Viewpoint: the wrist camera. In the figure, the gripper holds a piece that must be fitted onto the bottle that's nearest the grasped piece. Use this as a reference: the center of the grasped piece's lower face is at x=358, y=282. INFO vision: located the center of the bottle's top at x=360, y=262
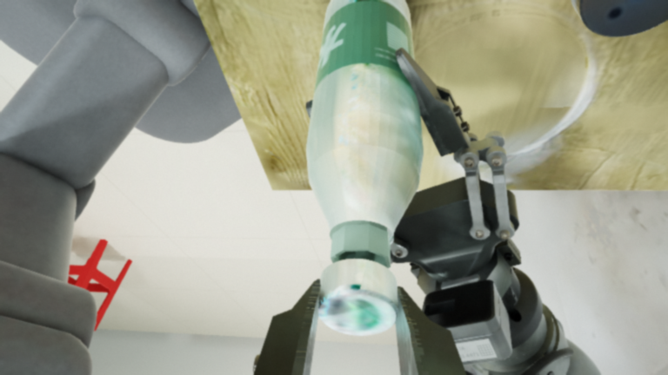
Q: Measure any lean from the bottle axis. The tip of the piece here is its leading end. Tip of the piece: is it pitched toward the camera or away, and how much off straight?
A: Away, 13°
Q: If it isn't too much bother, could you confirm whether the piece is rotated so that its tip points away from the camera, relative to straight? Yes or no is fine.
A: Yes
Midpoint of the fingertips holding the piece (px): x=357, y=288
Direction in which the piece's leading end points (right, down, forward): [0.08, -0.65, 0.76]
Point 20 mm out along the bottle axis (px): x=358, y=311
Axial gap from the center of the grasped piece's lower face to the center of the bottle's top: 9.2 mm
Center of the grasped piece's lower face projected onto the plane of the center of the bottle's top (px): x=359, y=260
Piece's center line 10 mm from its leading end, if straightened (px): x=357, y=307
